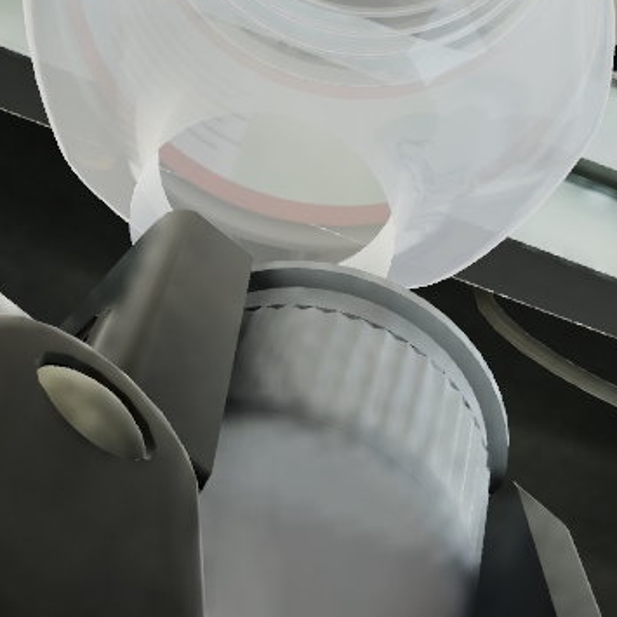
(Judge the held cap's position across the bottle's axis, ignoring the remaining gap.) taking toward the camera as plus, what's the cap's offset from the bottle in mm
-3 mm
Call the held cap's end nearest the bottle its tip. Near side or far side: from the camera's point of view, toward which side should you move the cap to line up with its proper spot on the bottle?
Near side
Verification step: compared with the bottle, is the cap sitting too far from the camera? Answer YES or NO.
YES
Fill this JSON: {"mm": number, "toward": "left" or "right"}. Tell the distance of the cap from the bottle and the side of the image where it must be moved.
{"mm": 7, "toward": "left"}
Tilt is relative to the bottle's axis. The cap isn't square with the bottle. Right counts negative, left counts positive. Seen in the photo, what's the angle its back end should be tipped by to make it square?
-5°
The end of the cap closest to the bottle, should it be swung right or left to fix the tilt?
It should be swung left.
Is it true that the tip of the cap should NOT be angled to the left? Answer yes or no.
no
